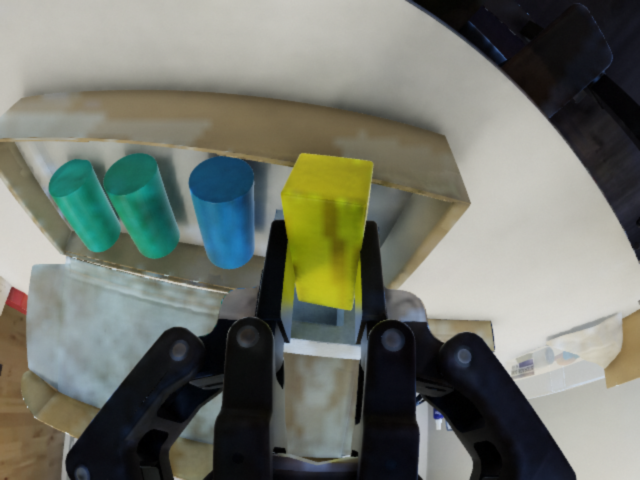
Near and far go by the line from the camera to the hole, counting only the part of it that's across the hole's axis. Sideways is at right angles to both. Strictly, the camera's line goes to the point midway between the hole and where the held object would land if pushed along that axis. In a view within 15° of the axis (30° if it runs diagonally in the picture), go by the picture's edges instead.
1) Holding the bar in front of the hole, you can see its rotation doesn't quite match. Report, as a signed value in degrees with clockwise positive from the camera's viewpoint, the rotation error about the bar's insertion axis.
+9 degrees
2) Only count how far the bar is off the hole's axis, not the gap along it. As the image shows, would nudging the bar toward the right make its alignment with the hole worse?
Yes
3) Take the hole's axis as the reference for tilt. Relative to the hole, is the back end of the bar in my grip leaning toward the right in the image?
No
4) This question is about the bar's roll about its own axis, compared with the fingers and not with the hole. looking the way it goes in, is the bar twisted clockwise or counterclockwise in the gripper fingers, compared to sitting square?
clockwise
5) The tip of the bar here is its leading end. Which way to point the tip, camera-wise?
Away from the camera.
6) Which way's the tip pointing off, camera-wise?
Toward the camera.
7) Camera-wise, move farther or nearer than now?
Nearer
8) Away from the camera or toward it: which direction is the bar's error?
Away from the camera.
